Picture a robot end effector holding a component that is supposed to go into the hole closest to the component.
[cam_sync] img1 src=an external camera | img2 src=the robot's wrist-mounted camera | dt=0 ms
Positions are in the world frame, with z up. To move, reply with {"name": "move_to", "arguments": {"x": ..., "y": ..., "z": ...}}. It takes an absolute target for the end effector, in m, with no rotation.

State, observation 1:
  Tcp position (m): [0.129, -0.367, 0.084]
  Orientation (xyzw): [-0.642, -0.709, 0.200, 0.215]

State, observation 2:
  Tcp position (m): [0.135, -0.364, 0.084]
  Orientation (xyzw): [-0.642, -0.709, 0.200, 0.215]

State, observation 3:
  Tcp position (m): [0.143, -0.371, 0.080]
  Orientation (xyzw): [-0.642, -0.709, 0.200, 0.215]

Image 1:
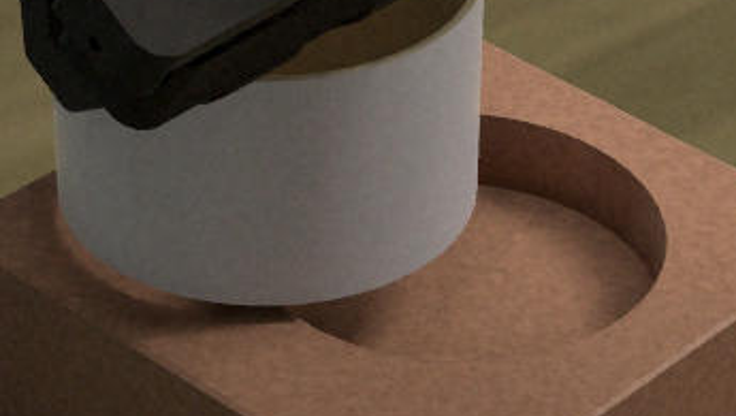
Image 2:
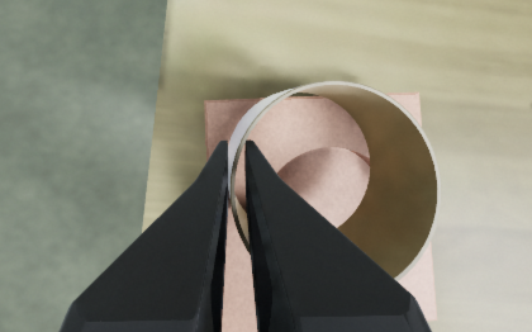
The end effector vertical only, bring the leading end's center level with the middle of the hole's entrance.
{"name": "move_to", "arguments": {"x": 0.143, "y": -0.371, "z": 0.077}}

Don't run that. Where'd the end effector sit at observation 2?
[0.135, -0.364, 0.084]

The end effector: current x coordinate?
0.143

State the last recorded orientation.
[-0.642, -0.709, 0.200, 0.215]
